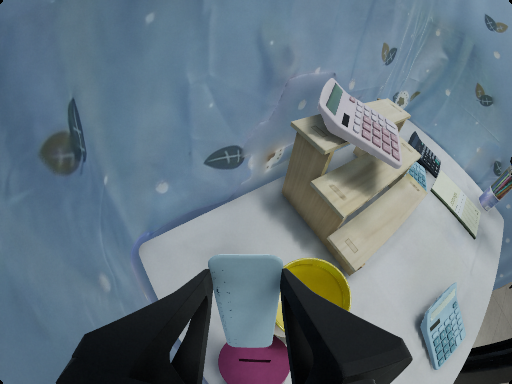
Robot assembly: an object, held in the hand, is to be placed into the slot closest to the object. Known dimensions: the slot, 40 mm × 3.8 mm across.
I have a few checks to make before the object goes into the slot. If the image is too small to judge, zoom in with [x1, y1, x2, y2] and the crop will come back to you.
[190, 224, 350, 384]
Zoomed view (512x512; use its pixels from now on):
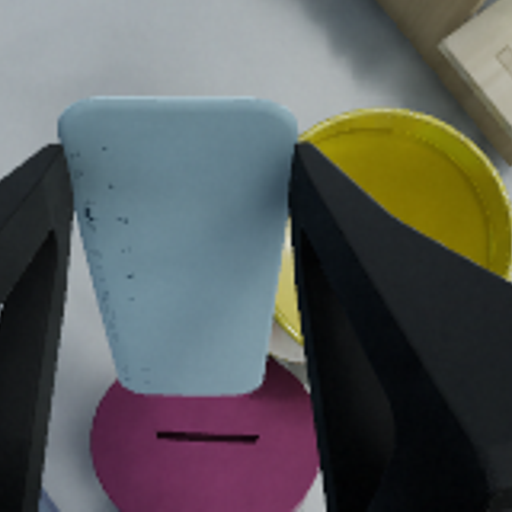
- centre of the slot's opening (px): (206, 437)
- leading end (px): (191, 394)
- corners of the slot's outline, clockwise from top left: (154, 430), (258, 435), (258, 443), (154, 438)
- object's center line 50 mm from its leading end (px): (186, 317)
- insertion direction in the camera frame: [0.02, 0.88, 0.48]
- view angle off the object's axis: 21 degrees

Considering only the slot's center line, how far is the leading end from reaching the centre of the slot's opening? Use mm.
Hard to tell at this size: probably 65 to 96 mm. A closer look would settle it.
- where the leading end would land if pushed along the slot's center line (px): (201, 469)

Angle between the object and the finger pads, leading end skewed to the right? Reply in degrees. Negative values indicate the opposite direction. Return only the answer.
0

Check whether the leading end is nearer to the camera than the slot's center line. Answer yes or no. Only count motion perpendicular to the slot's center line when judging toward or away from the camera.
yes

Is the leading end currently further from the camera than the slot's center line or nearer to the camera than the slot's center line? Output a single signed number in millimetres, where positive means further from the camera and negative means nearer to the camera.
-13.4
